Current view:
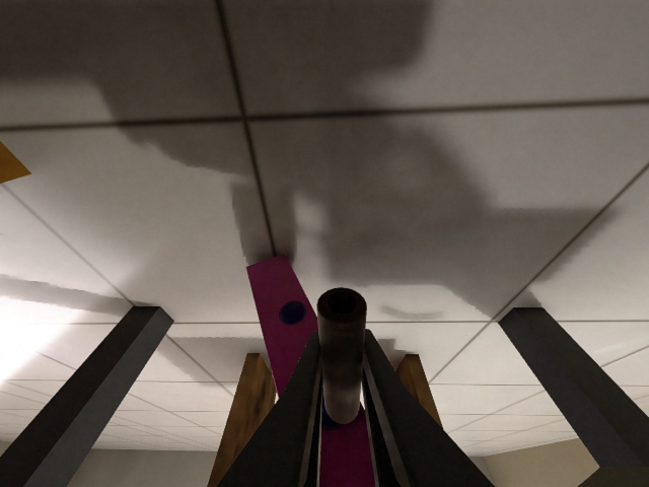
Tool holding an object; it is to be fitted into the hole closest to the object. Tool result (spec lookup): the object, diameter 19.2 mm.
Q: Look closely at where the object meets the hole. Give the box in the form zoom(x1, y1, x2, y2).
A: zoom(260, 300, 410, 450)
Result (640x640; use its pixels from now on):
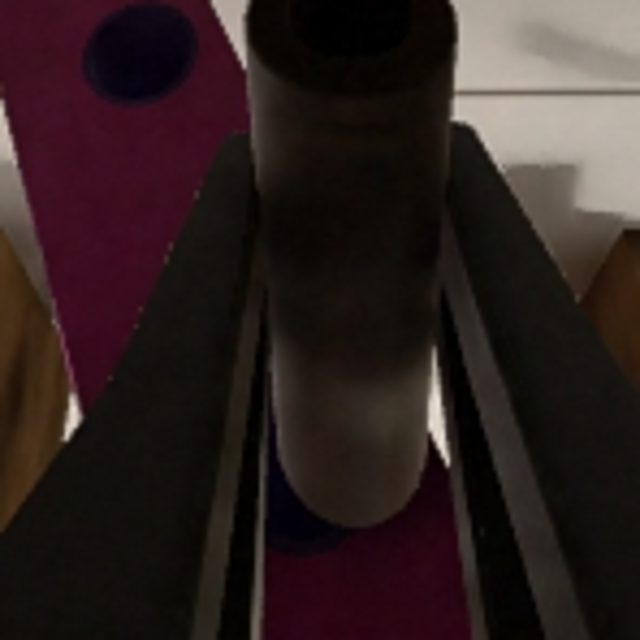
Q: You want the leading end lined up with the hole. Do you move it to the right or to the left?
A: left
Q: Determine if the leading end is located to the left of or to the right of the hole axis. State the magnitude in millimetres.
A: right, 6.9 mm
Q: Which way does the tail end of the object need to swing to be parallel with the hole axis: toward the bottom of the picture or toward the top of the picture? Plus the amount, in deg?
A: down, 12 deg
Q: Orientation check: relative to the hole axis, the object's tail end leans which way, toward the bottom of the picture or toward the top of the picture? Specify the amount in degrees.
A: up, 12 deg
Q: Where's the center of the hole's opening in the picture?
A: (299, 442)
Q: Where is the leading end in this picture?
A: (351, 437)
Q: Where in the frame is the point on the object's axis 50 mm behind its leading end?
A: (350, 189)
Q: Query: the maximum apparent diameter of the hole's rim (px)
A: 184 px
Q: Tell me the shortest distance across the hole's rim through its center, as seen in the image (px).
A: 144 px
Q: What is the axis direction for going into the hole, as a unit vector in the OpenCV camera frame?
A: [0.04, 0.78, 0.63]
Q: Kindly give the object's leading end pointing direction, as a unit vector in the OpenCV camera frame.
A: [0.04, 0.89, 0.46]
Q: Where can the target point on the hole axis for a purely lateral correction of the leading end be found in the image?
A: (298, 426)
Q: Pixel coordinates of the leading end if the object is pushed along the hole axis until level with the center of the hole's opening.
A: (350, 452)
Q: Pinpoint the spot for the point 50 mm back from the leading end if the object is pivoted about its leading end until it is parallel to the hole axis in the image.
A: (357, 296)
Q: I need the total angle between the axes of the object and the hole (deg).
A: 12 deg
